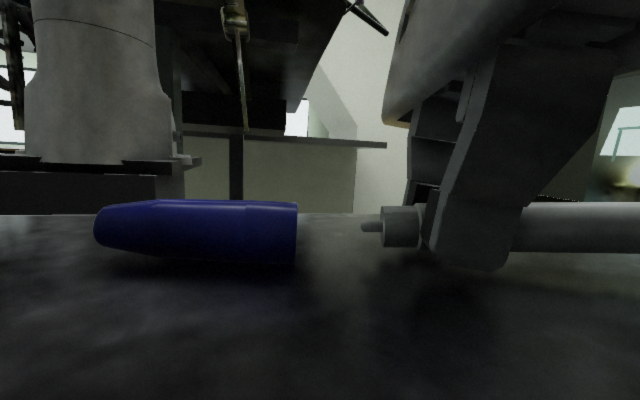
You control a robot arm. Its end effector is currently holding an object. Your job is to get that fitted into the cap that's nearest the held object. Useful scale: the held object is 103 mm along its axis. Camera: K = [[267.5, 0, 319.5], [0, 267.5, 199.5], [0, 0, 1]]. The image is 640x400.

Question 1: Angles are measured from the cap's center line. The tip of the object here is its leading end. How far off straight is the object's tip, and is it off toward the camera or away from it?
11.2°, away from the camera
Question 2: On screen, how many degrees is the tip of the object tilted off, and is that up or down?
2.0°, down
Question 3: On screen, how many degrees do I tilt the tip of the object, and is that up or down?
2.0°, up
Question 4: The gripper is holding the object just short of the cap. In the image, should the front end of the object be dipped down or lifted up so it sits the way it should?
up
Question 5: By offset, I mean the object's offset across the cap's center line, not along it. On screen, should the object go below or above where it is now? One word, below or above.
below
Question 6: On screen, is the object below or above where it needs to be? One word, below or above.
above
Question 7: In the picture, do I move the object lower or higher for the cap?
Move it lower in the picture.
